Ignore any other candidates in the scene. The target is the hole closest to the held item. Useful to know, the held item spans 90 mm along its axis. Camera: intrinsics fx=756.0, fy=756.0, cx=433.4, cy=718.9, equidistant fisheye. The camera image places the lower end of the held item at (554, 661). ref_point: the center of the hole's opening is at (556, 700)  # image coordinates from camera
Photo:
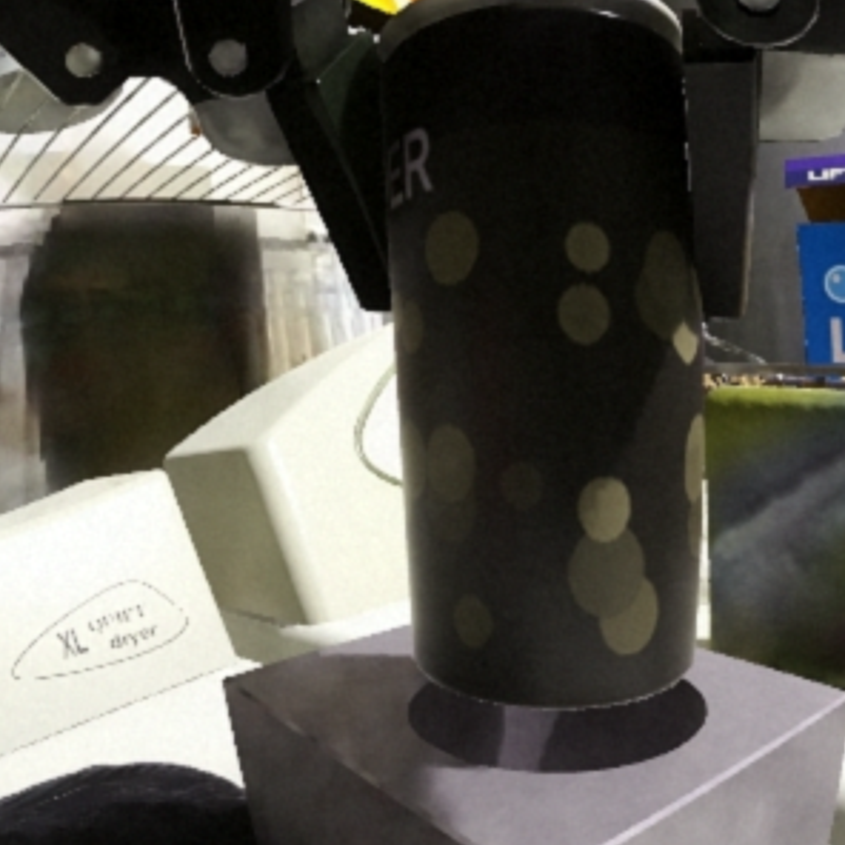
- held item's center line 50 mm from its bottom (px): (540, 308)
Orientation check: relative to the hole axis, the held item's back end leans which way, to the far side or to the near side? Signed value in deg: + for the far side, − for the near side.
1
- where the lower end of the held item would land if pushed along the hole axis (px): (555, 706)
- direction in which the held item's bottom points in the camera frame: [0.07, 0.92, 0.39]
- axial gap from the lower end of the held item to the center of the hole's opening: 7.1 mm
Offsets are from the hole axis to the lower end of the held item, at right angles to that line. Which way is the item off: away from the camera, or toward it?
toward
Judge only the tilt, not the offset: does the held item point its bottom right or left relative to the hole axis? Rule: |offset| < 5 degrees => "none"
none
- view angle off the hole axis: 67 degrees
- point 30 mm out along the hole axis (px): (548, 502)
